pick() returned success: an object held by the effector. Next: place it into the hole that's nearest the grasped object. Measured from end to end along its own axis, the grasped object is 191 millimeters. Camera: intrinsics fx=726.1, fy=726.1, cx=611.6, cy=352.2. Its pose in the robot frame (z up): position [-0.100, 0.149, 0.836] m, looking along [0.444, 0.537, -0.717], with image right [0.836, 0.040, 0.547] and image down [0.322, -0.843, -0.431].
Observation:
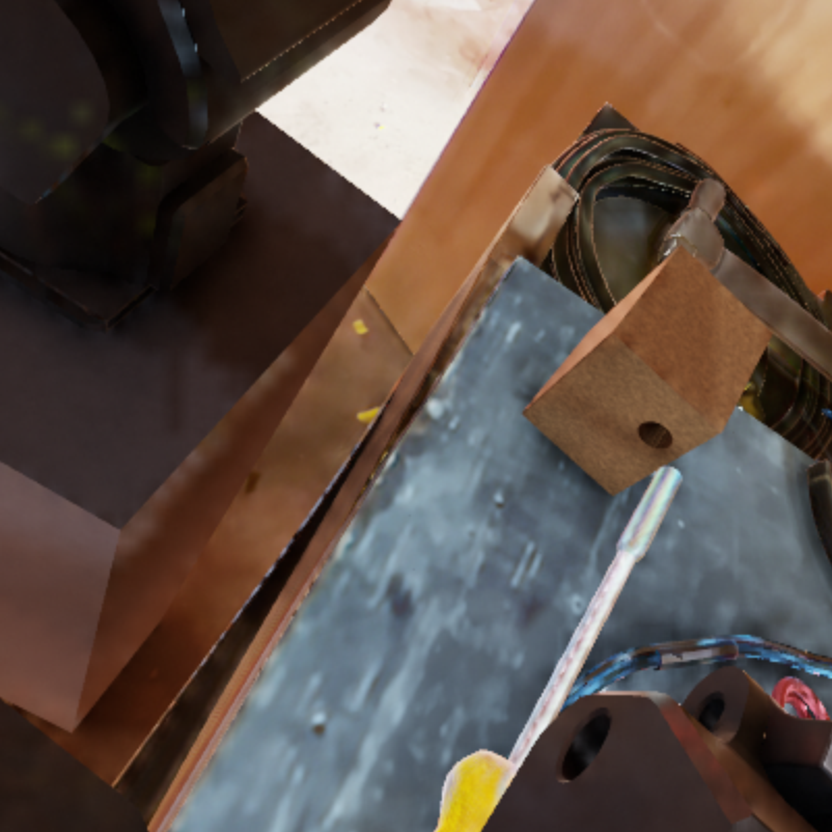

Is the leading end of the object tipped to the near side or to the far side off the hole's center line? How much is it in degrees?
Near side, 0.3°

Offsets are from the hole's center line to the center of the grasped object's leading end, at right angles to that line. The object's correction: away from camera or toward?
Toward the camera.

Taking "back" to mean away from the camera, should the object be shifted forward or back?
forward

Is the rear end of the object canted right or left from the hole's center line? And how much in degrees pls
0.0°

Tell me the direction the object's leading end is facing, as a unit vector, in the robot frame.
[0.48, 0.87, 0.01]

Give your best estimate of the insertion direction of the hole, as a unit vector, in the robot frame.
[0.49, 0.87, 0.00]

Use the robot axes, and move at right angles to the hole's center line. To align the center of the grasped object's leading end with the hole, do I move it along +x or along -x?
-x

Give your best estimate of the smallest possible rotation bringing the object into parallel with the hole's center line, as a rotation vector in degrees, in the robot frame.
[0, 0, 0]

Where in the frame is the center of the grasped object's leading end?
(670, 474)

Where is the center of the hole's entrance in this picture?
(655, 435)

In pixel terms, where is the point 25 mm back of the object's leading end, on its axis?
(638, 532)

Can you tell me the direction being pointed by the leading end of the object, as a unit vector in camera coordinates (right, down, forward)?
[0.44, -0.58, 0.68]

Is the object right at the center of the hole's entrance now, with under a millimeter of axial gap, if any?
No

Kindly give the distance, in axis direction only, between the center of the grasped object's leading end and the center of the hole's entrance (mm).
7.1 mm

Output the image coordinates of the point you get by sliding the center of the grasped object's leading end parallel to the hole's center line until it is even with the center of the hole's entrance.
(678, 459)

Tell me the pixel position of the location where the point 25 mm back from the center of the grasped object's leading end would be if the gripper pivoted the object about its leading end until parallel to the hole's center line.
(638, 532)
